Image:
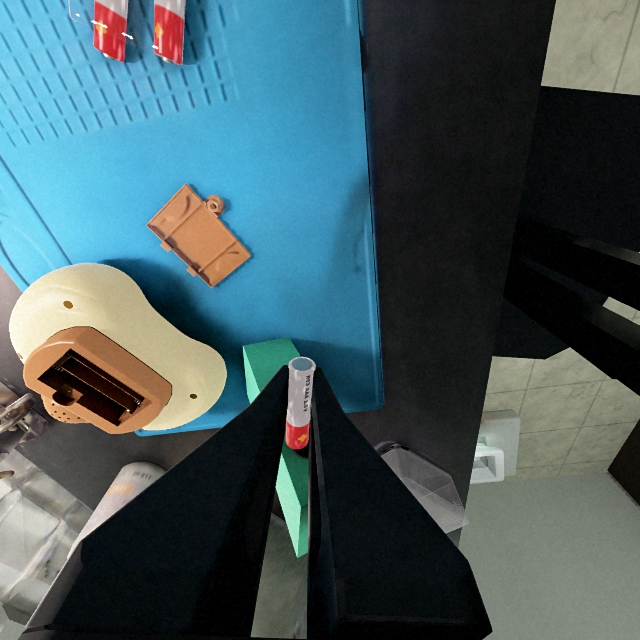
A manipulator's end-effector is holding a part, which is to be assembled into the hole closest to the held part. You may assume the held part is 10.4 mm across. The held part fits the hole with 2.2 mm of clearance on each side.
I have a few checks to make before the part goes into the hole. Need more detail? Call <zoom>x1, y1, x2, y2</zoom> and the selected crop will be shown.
<zoom>230, 350, 350, 470</zoom>
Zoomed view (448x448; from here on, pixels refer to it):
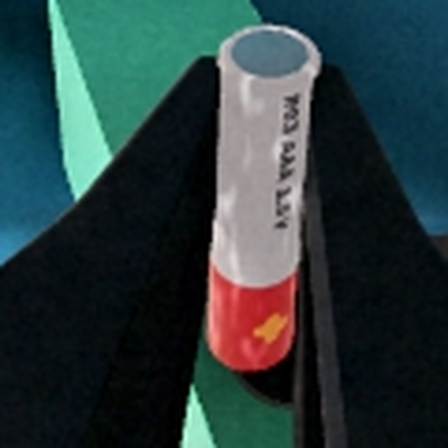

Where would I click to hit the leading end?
(249, 341)

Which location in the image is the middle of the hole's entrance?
(294, 345)

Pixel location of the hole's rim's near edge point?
(291, 402)

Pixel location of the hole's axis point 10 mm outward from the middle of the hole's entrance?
(298, 292)

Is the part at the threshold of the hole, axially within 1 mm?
yes

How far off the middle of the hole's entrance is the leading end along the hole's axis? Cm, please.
0.1 cm

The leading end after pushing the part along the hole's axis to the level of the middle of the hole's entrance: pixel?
(249, 344)

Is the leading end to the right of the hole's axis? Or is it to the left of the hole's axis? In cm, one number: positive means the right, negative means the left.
-0.5

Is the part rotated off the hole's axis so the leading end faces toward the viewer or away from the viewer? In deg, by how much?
toward, 3°

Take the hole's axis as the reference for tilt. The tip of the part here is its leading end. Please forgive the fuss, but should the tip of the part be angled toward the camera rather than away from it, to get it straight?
No

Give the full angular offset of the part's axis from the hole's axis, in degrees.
3°
